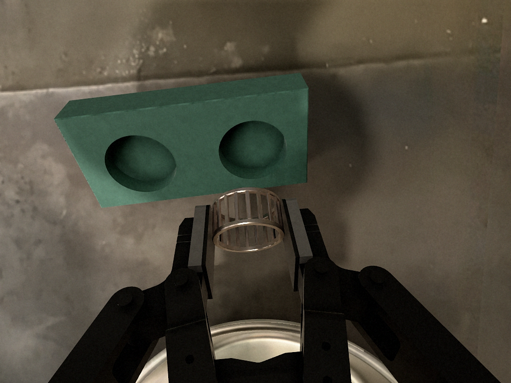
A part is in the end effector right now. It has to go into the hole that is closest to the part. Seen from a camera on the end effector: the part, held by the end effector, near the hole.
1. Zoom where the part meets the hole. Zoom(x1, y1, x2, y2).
zoom(120, 60, 340, 280)
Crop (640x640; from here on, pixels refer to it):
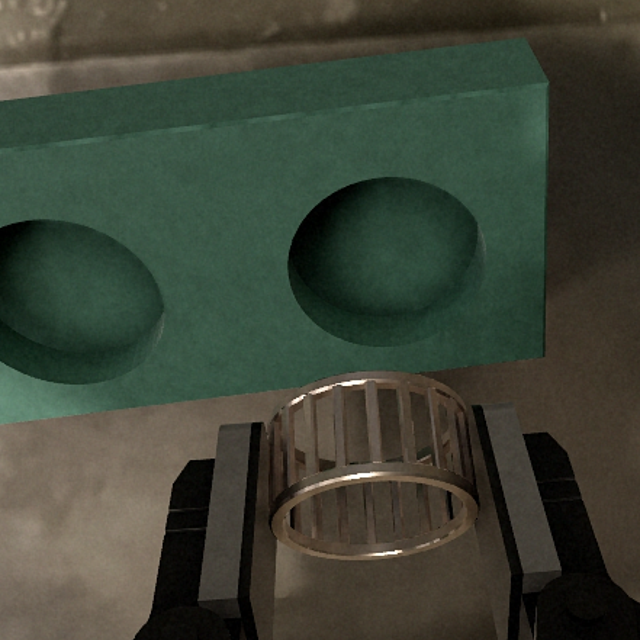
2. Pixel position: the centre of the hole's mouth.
(387, 267)
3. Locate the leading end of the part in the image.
(367, 422)
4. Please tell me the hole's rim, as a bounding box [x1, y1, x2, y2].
[287, 177, 486, 346]
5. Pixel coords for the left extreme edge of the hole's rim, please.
(288, 279)
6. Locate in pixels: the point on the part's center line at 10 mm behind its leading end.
(371, 476)
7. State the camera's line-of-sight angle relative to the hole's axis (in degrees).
33
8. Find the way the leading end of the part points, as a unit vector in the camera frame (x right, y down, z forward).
[-0.08, -0.85, 0.52]
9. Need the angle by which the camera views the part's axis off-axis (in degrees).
61
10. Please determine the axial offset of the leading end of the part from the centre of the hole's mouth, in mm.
36.0
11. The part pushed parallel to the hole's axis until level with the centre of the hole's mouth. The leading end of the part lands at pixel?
(356, 301)
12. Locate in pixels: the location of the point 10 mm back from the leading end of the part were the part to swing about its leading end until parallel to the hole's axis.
(371, 464)
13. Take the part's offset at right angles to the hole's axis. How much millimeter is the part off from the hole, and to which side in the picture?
6.8 mm to the left
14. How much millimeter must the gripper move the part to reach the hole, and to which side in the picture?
6.8 mm to the right
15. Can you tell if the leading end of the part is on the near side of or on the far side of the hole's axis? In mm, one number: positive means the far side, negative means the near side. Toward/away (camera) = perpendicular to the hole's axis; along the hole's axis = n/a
6.9
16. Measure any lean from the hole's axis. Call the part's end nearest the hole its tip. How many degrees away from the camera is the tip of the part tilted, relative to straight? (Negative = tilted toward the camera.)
-19°
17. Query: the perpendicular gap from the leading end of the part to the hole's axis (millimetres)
9.7
